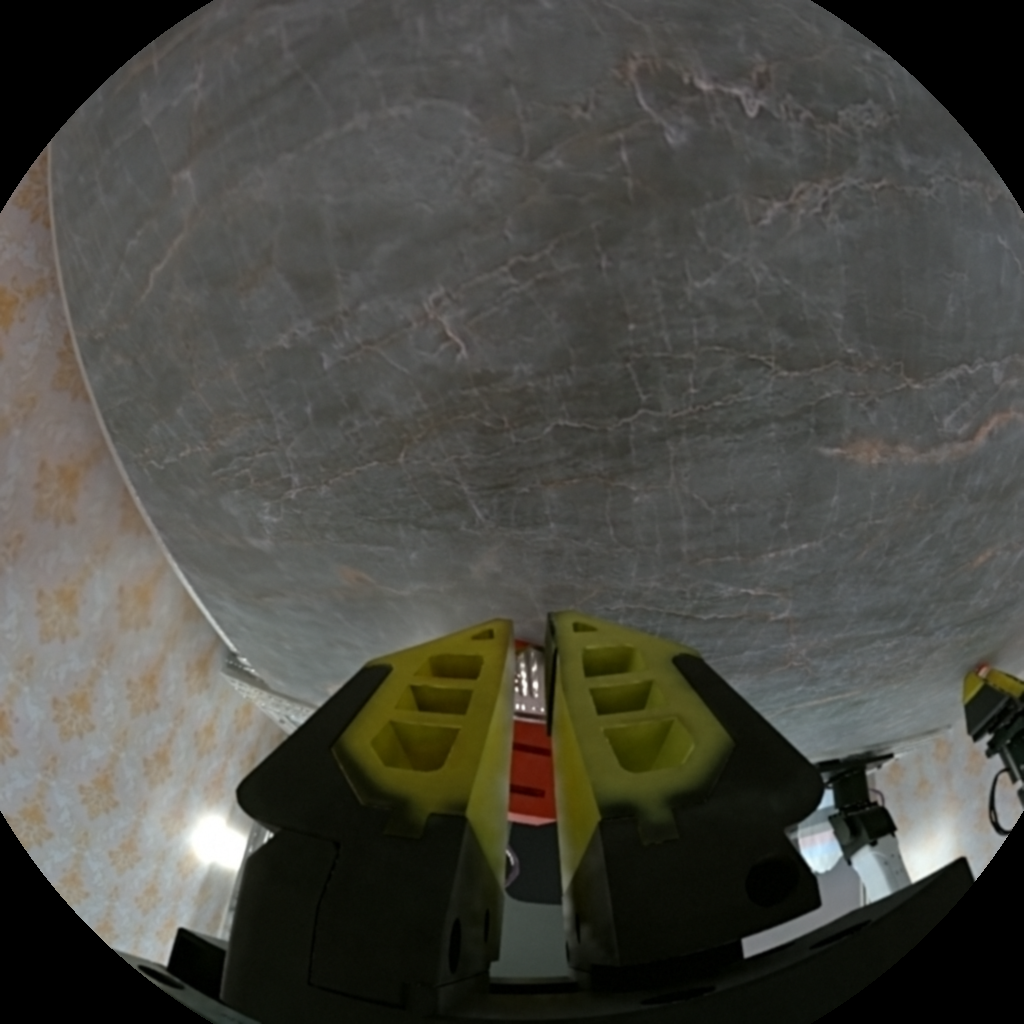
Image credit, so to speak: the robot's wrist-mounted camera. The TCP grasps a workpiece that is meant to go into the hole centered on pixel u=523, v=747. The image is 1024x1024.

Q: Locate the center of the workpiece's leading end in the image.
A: (534, 719)
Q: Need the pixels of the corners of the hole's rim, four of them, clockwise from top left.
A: (495, 737), (551, 749), (550, 757), (493, 745)
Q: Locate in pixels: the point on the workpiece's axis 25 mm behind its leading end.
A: (532, 691)
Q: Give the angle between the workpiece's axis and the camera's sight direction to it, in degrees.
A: 20
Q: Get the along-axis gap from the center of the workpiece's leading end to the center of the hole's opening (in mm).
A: 57.5
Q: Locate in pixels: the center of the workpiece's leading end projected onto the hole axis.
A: (560, 709)
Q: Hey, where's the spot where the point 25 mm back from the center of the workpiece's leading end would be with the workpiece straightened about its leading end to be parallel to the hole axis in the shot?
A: (555, 694)
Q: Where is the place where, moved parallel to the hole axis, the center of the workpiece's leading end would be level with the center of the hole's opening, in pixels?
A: (502, 755)
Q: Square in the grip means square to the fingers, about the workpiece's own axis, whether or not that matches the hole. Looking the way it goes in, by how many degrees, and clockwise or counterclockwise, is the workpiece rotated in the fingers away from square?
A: It's rotated 10° clockwise away from square.
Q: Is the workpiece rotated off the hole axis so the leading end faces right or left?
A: Right
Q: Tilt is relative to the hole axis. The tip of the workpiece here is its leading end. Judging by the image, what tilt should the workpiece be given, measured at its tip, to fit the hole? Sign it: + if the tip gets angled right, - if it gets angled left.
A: -15°
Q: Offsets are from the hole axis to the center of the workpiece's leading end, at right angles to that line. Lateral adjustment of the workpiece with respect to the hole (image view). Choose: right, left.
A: Right
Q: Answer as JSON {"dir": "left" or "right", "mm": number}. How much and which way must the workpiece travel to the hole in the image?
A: {"dir": "right", "mm": 9.7}
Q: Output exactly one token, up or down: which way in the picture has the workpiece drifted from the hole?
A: down
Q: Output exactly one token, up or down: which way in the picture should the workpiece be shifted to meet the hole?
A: up
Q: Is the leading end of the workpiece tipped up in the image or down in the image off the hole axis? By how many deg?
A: 2° down
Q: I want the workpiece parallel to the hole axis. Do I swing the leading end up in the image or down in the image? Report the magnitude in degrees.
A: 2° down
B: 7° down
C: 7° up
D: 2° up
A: D
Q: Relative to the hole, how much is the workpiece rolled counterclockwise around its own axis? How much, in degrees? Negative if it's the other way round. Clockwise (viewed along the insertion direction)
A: -1
